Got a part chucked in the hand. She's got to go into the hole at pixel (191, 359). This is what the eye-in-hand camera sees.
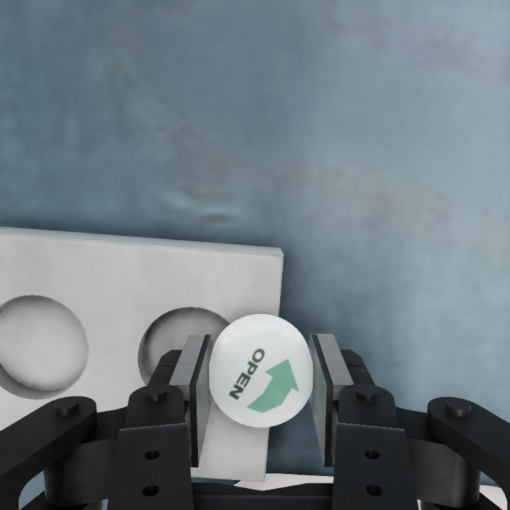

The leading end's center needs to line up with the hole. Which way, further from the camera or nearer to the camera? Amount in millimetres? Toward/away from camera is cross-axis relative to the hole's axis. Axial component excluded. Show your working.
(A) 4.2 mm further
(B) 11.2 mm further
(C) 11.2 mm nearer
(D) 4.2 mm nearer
Leading end at (260,362), hole at (191,359)
Gap along the axis ≈ 4.7 mm
Pushed straight in, it lands at (260,358)
Its miss has a component of 12.4 px nearer to the camera
Scale that way ≈ 2.93 px/mm
Offset = 12.4 / 2.93 = 4.2 mm
Answer: A
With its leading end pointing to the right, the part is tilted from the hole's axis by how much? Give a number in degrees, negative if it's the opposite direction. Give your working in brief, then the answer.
Leading end at (260,362)
10 mm back along its center line: (260,372)
If it were straight, that would be at (261,373)
The difference has a component of 0.4 px to the left
At about 3.31 px/mm, that's 0.4 / 3.31 = 0.1 mm
Its tail end leans asin(0.1 / 10) = 1° that way, so its leading end points to the right
Answer: 1
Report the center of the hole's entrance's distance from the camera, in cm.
17.3 cm
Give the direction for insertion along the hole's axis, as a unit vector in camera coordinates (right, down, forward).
[0.00, -0.11, 0.99]
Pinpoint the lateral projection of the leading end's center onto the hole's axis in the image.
(189,364)
